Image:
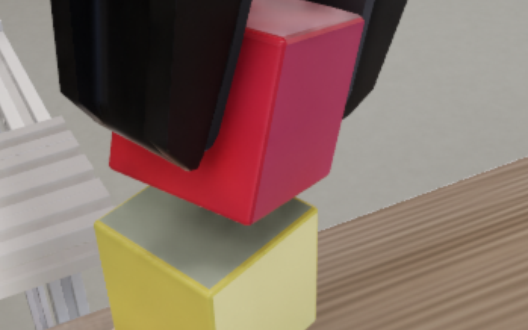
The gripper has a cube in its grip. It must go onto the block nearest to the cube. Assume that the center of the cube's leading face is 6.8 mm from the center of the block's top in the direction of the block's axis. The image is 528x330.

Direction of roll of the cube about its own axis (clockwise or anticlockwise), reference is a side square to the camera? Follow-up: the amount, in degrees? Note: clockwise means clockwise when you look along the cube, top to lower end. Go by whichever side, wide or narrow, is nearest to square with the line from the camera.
clockwise, 28.0°
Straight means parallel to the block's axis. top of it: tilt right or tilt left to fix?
left
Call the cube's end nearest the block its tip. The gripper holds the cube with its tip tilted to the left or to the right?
The tip is tilted to the left.
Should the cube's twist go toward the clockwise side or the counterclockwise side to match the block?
clockwise
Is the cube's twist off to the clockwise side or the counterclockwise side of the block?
counterclockwise
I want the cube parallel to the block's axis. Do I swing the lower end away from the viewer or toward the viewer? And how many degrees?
away, 12.7°
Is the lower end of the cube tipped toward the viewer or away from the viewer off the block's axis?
toward
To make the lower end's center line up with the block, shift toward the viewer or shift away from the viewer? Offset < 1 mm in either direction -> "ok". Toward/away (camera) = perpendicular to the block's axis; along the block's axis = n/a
toward
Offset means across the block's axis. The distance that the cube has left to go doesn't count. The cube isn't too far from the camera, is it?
Yes, it is.
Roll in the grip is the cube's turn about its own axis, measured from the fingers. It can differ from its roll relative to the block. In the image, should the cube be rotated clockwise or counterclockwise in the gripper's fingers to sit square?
clockwise
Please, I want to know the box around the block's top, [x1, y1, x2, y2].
[89, 147, 321, 297]
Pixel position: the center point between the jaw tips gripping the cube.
(225, 119)
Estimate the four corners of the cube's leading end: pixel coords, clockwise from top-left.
(106, 169), (202, 129), (330, 176), (248, 229)
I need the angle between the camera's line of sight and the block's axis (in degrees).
50.5°
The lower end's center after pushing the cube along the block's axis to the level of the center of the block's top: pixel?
(224, 203)
